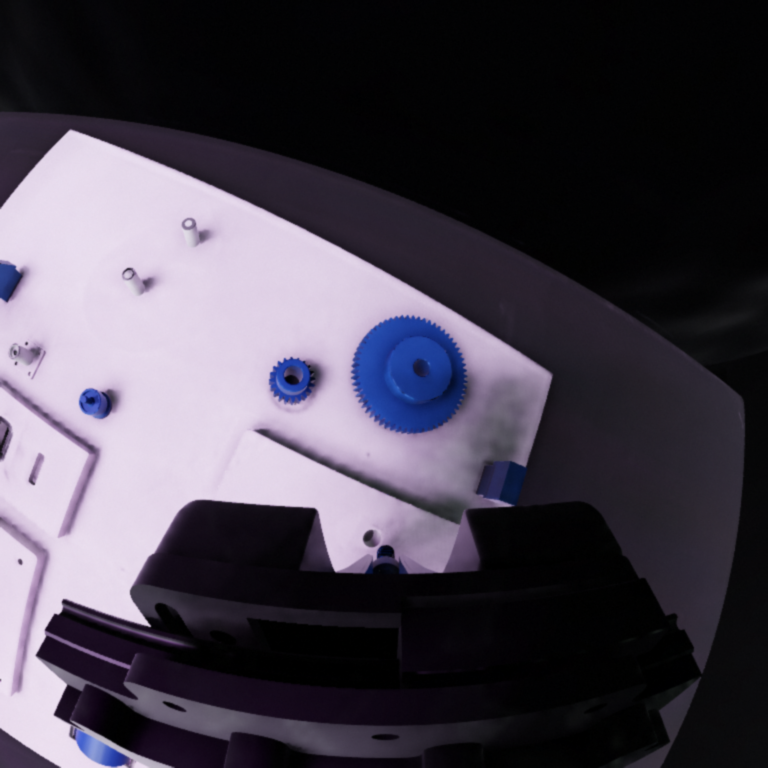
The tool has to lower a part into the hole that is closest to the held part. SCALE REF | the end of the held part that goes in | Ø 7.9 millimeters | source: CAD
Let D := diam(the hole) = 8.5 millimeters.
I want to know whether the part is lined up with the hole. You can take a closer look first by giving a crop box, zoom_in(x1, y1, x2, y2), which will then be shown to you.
zoom_in(330, 490, 430, 590)
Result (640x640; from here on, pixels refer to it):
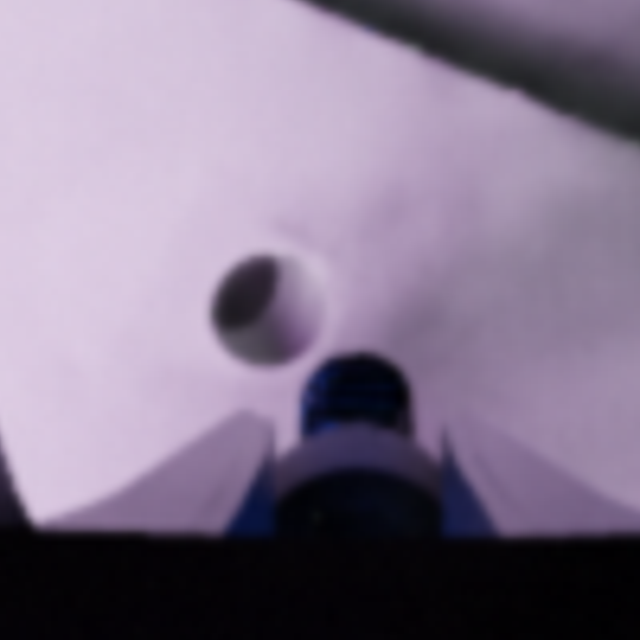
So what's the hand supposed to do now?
Swing the part's tail end 17° right and 8° up in the image, pivoting on its leading end. Shift the part 4 mm left and 5 mm up in the image. Then push it straight in.
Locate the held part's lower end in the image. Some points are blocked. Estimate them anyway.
(356, 400)
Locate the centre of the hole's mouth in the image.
(270, 310)
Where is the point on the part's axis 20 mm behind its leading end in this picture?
(357, 508)
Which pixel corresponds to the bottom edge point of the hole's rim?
(270, 366)
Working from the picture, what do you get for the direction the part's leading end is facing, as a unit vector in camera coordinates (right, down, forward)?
[0.00, 0.06, 1.00]
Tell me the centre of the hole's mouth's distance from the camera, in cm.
19.1 cm
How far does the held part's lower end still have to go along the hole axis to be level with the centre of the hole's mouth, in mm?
9 mm
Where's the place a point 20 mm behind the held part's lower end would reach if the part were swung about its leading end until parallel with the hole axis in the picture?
(448, 467)
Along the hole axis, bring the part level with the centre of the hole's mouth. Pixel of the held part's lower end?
(322, 374)
